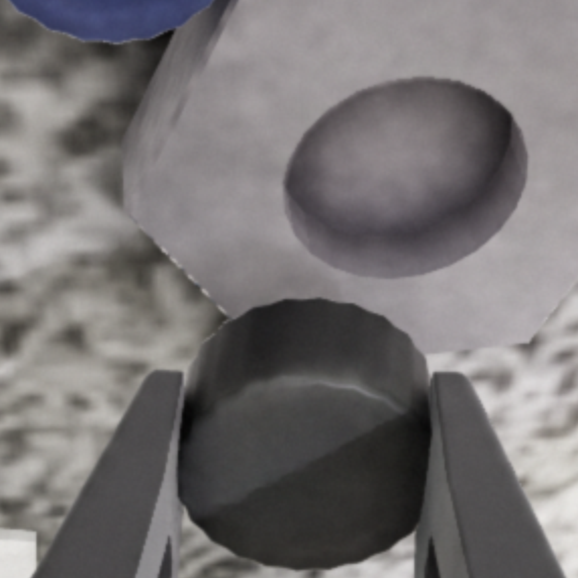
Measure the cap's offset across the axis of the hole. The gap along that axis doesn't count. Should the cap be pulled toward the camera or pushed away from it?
pulled

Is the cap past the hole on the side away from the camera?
Yes

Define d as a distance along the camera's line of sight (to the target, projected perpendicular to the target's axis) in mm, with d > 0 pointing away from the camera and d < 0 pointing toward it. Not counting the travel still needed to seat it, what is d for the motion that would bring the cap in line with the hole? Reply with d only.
-5.5

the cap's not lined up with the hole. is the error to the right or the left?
to the left

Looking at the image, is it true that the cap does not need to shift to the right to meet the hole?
No

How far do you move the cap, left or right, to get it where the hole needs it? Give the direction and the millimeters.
14.7 mm right

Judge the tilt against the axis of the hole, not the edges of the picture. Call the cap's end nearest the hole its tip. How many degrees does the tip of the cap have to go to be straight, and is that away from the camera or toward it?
7°, toward the camera

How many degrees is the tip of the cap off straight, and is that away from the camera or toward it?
7°, away from the camera

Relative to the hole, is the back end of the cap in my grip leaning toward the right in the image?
No

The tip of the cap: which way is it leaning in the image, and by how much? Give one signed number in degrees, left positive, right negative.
-6°

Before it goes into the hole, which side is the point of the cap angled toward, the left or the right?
It's angled toward the right.
